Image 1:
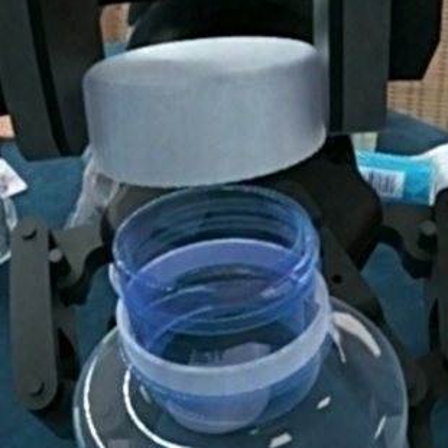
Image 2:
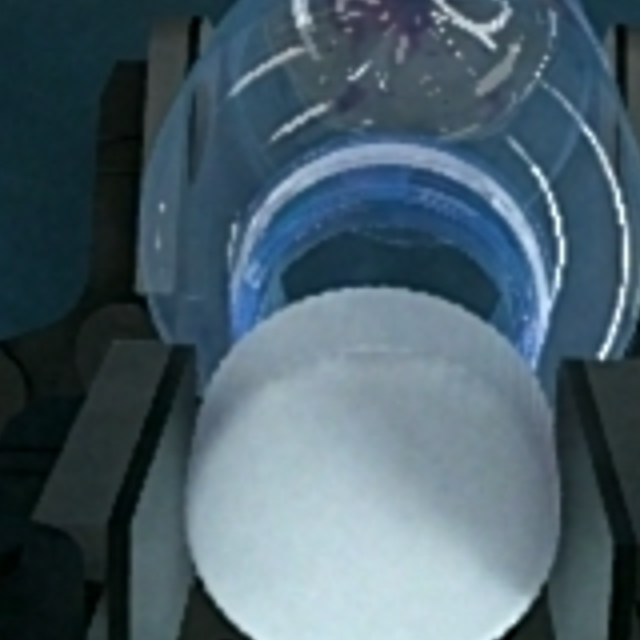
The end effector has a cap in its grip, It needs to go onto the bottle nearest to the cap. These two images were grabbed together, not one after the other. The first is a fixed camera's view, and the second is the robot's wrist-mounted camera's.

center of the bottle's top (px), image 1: (211, 230)
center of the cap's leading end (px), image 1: (208, 142)
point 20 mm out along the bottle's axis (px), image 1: (196, 88)
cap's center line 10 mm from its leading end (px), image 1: (202, 69)
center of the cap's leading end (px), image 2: (375, 450)
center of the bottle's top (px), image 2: (384, 350)
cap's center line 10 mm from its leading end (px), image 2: (372, 511)
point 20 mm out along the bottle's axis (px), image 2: (376, 442)
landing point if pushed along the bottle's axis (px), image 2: (379, 400)
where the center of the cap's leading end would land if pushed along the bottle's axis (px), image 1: (215, 211)
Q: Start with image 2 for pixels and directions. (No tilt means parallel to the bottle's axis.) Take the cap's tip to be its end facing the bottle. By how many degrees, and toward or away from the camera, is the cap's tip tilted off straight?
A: 5 degrees, toward the camera.
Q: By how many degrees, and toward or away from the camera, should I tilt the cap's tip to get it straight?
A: 5 degrees, away from the camera.
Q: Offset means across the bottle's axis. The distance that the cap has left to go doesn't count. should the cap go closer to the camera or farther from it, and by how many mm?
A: closer to the camera, 5 mm
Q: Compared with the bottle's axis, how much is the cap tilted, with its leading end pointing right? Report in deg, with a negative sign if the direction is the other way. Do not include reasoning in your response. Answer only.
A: -1
